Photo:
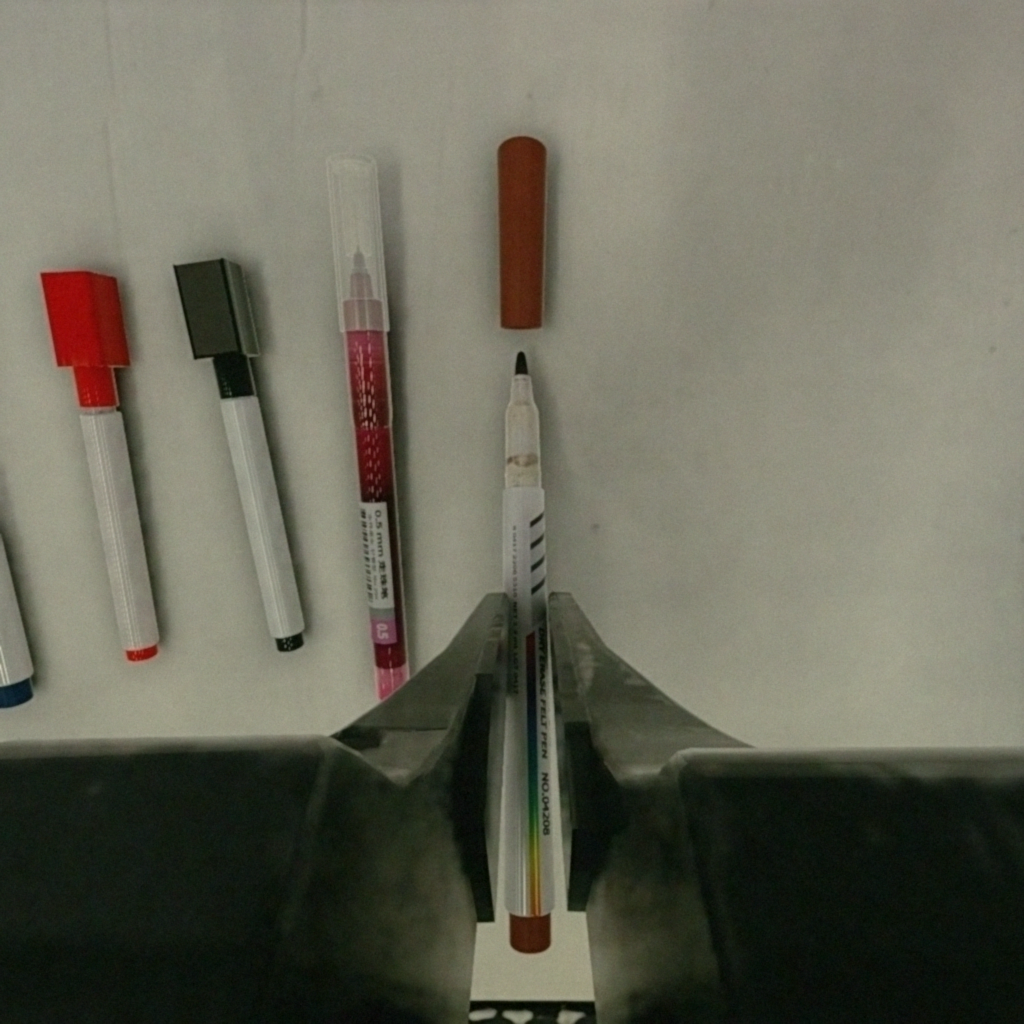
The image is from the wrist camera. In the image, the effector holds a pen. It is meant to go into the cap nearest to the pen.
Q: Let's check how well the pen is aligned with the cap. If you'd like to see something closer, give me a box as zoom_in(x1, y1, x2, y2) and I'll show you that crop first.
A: zoom_in(430, 300, 610, 480)
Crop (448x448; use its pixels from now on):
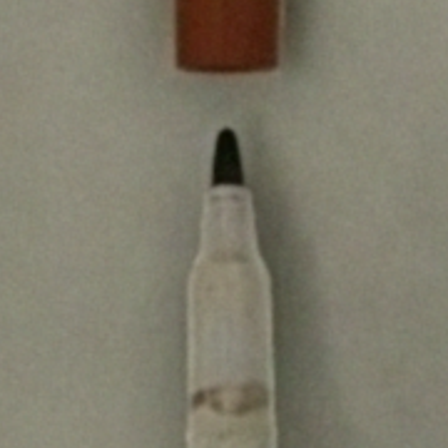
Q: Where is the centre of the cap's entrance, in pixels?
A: (227, 70)
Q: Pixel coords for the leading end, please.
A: (226, 128)
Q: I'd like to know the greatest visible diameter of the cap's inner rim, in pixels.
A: 90 px
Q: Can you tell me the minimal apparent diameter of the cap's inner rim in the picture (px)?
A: 6 px
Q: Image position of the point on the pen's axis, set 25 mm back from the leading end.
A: (230, 361)
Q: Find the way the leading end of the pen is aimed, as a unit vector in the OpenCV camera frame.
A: [-0.01, -0.98, 0.19]
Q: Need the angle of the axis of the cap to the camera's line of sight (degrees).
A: 87 degrees
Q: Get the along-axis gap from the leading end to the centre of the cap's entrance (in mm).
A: 5.7 mm
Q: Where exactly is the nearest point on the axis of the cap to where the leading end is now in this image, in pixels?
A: (227, 128)
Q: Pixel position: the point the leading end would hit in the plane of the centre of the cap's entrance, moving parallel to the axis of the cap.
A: (226, 71)
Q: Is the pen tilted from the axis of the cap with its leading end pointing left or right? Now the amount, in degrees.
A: left, 1 degree
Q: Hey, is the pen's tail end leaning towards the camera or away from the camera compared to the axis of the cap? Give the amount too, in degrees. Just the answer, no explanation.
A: towards, 24 degrees
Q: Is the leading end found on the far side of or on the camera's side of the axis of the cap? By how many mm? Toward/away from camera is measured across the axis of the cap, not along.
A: Hard to tell from this view: somewhere between 3.0 mm to the camera's side and 16.0 mm to the far side. I'd look again from closer, or from another side.
